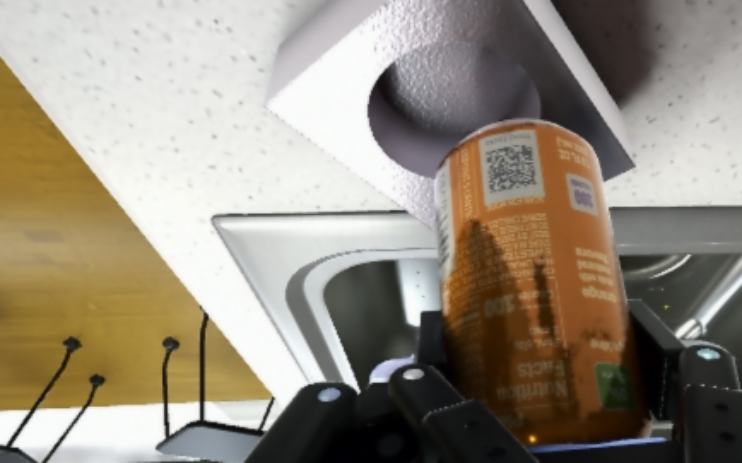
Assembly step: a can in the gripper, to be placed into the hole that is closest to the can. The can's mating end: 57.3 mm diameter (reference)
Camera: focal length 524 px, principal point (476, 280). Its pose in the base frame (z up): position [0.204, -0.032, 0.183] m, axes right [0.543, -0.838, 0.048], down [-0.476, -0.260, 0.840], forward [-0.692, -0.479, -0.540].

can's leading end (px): (513, 161)
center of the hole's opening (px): (454, 120)
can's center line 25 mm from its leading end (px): (521, 223)
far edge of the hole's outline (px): (463, 180)
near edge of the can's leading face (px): (514, 116)
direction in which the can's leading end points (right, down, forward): [-0.07, -0.91, 0.40]
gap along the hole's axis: 13.2 mm
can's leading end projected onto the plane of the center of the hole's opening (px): (510, 136)
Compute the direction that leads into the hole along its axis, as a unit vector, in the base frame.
[0.00, 0.00, -1.00]
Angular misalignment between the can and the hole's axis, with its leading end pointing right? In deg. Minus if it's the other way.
-1
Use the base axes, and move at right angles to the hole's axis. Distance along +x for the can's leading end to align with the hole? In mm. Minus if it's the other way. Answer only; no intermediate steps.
-4.4
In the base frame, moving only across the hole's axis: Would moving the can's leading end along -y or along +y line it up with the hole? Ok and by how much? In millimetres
21.4 mm +y
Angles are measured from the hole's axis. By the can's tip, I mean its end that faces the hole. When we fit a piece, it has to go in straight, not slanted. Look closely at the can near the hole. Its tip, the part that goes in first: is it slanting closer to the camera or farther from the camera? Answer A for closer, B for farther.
A
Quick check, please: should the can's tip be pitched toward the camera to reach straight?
No
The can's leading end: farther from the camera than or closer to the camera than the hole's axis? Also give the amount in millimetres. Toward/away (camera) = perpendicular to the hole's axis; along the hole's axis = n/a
9.4 mm farther
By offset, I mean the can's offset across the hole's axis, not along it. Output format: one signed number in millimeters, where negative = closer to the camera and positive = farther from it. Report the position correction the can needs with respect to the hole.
-9.4
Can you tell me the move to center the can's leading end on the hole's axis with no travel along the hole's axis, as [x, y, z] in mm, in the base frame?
[-4.4, 21.4, 0.0]
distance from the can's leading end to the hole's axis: 21.8 mm
